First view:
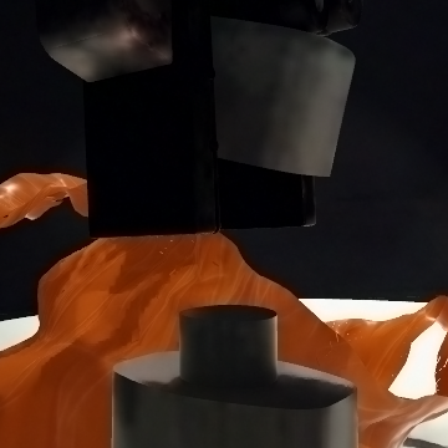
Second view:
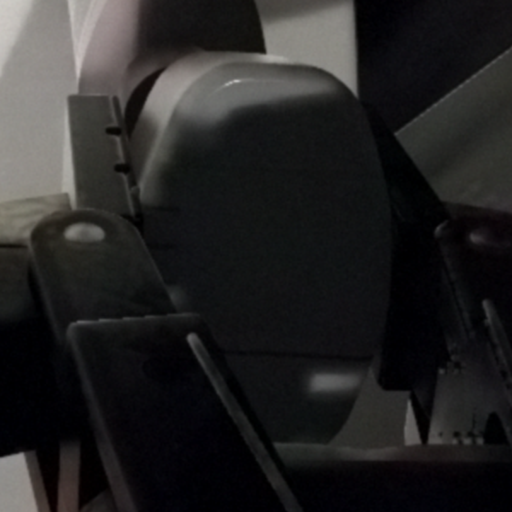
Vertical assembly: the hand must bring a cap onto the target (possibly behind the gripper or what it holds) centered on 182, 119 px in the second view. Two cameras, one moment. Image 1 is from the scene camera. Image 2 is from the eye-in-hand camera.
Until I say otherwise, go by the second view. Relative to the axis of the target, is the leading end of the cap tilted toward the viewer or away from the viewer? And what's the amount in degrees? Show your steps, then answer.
Leading end at [230, 224]
20 mm back along its center line: [263, 262]
If it were straight, that would be at [257, 302]
The difference has a component of 33.8 px toward the viewer
At about 7.94 px/mm, that's 33.8 / 7.94 = 4.3 mm
Its tail end leans asin(4.3 / 20) = 12° that way, so its leading end points away from the viewer
Final answer: 12° away
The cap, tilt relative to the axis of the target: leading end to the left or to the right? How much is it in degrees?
6° left
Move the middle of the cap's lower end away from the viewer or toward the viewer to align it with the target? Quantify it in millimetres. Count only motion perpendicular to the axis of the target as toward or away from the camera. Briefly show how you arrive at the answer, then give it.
The second view: leading end at [230, 224], target at [182, 119]
The first view: leading end at [204, 151], target at [227, 311]
Let g be the gap along the axis, d the offset away from the second view's camera, and s the offset to the right in the second view
s ≈ 1.6 mm
In the second view it looks 14.7 mm out along the axis: 0.37 g + 0.93 d - 0.01 s = 14.7
In the first view it looks 28.9 mm out along the axis: 0.99 g + 0.03 d - 0.15 s = 28.9
Solving: g = 29.3 mm, d = 4.2 mm
Final answer: 4.2 mm toward
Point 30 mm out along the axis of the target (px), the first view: [228, 148]
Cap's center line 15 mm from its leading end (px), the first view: [220, 68]
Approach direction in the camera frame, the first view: [0.00, 1.00, 0.00]
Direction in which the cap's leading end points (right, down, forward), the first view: [-0.18, 0.97, 0.16]
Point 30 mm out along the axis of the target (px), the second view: [209, 203]
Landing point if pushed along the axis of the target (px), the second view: [200, 139]
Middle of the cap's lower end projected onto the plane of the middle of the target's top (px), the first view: [204, 312]
